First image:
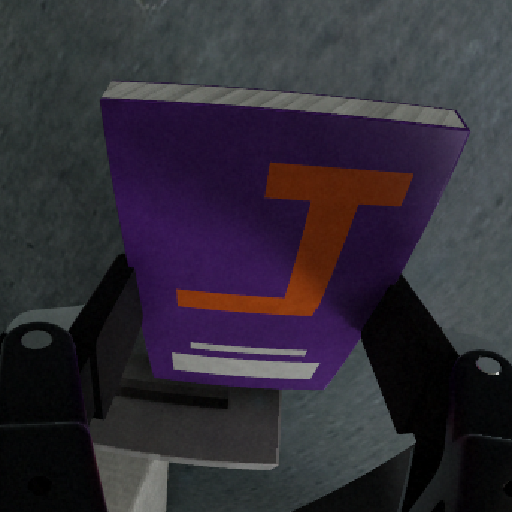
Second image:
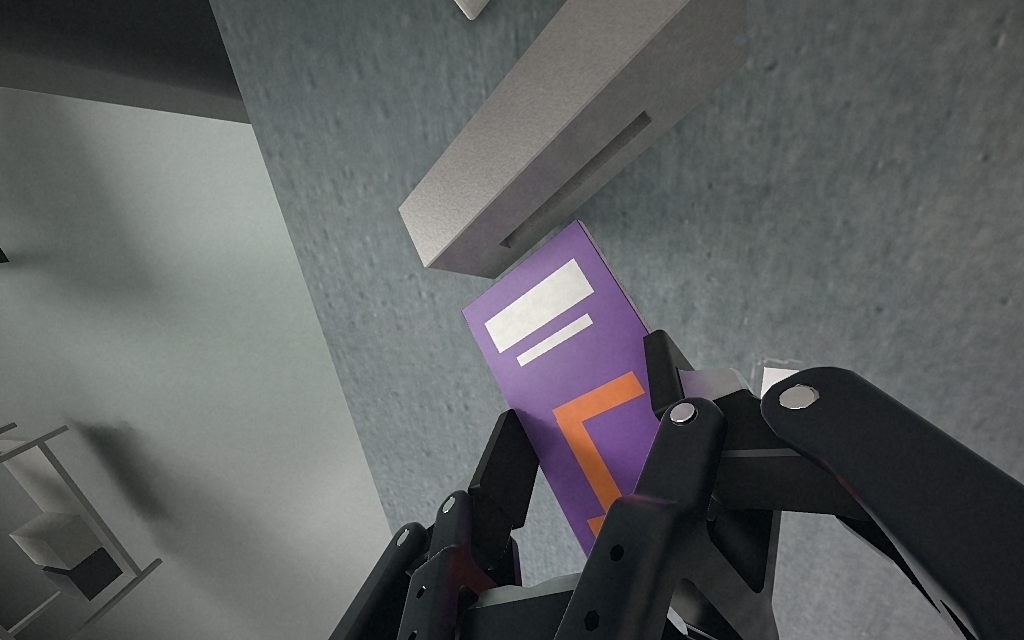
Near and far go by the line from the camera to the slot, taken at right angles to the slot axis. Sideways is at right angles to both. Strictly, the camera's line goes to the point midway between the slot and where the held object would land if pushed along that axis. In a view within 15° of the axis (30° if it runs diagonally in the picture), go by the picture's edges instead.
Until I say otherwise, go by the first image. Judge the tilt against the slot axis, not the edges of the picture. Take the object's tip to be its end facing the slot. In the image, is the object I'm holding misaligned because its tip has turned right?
No
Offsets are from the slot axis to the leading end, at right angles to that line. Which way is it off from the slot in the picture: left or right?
Right
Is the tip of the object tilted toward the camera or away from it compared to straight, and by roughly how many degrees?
Toward the camera, 5°
